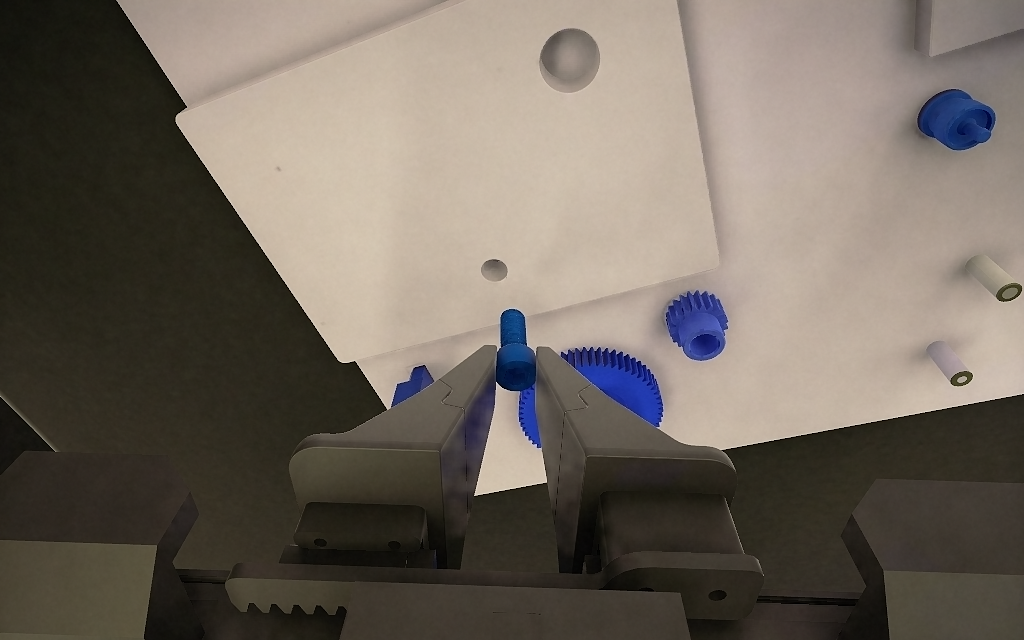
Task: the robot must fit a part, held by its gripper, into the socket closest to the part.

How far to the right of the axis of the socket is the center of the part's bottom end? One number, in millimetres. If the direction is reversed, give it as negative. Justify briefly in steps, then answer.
Leading end at (512, 318), socket at (494, 271)
Gap along the axis ≈ 21.2 mm
Pushed straight in, it lands at (515, 282)
Its miss has a component of 21.9 px to the right
Scale that way ≈ 2.81 px/mm
Offset = 21.9 / 2.81 = 7.8 mm
So: 7.8
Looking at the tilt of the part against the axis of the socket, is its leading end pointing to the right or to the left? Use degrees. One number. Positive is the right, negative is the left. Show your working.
Leading end at (512, 318)
20 mm back along its center line: (514, 358)
If it were straight, that would be at (510, 358)
The difference has a component of 5.0 px to the right
At about 3.29 px/mm, that's 5.0 / 3.29 = 1.5 mm
Its back end leans asin(1.5 / 20) = 4° that way, so its leading end points to the left
So: -4
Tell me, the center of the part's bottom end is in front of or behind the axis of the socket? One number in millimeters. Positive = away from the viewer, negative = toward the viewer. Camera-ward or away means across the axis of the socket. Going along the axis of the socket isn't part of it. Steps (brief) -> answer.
Leading end at (512, 318), socket at (494, 271)
Gap along the axis ≈ 21.2 mm
Pushed straight in, it lands at (515, 282)
Its miss has a component of 9.7 px away from the viewer
Scale that way ≈ 2.35 px/mm
Offset = 9.7 / 2.35 = 4.1 mm
So: 4.1
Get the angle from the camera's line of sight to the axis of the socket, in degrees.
33°
